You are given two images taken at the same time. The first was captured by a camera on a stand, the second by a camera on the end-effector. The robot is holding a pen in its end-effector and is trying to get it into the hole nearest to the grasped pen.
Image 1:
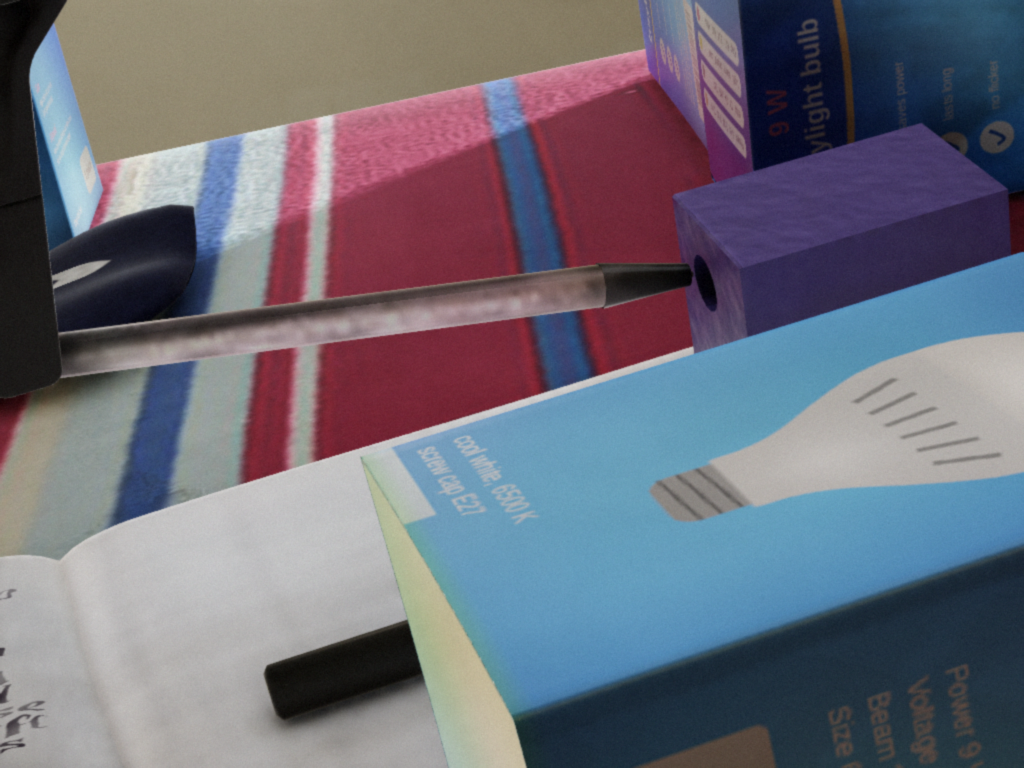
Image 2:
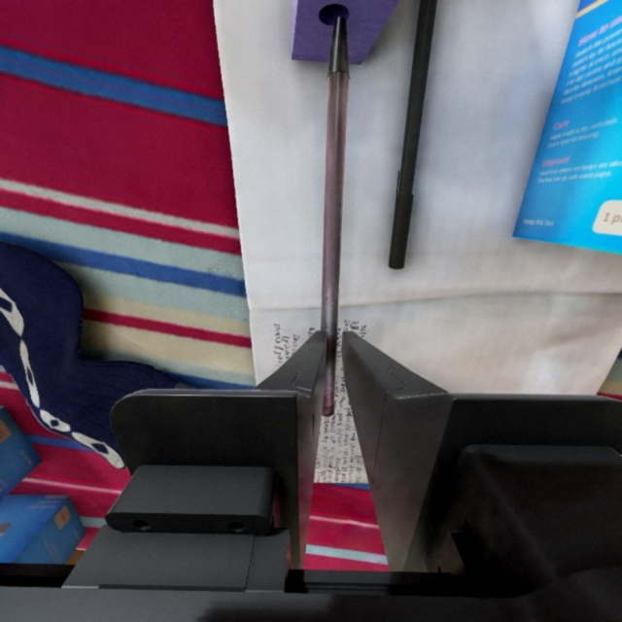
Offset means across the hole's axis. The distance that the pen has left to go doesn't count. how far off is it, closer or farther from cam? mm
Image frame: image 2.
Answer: closer, 3.1 mm

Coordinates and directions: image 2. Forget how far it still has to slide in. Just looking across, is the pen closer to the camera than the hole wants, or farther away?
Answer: closer

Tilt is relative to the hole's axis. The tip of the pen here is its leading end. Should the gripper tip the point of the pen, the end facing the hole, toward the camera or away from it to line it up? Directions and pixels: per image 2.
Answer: Toward the camera

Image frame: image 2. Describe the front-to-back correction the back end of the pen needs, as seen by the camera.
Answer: Leaning away from the camera

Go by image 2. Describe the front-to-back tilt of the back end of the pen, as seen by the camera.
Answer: Leaning toward the camera

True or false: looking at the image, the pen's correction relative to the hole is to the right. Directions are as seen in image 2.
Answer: False

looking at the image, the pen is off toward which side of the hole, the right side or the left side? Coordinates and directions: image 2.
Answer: the right side

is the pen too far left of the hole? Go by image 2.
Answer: no
